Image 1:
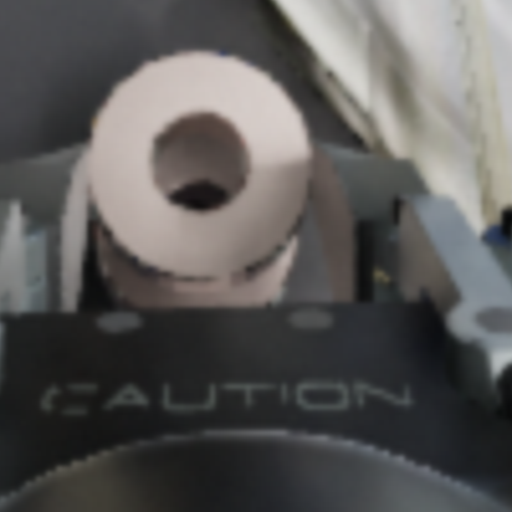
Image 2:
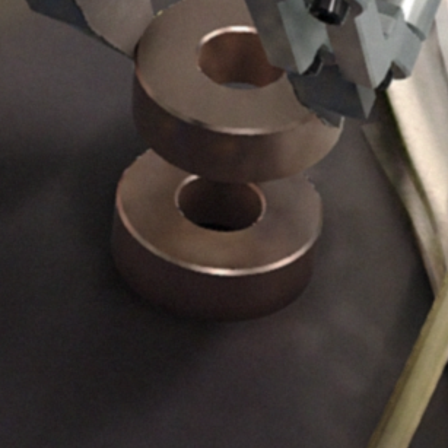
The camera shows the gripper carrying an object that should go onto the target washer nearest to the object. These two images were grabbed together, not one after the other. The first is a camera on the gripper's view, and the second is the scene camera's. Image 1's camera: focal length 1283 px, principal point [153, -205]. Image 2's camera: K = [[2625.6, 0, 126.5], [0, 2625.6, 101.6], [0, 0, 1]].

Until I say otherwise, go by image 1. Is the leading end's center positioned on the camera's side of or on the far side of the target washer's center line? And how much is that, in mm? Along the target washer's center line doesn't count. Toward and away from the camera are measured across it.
far side, 3.1 mm
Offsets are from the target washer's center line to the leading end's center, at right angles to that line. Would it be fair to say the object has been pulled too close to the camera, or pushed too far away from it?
pushed
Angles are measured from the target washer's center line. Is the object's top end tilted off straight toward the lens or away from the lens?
Toward the lens, 5 degrees.
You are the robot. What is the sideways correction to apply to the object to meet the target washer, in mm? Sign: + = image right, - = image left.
+0.7 mm
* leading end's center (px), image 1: [198, 178]
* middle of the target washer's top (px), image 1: [196, 225]
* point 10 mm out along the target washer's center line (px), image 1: [198, 210]
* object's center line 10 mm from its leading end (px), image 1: [199, 165]
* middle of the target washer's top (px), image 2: [220, 201]
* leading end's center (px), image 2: [237, 111]
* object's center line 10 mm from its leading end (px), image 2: [240, 71]
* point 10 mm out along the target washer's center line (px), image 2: [226, 161]
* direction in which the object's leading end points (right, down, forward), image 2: [-0.03, 0.74, 0.68]
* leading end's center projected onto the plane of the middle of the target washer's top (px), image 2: [225, 191]
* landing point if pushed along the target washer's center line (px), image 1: [195, 208]
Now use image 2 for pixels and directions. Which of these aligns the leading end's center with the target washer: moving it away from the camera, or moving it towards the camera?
towards
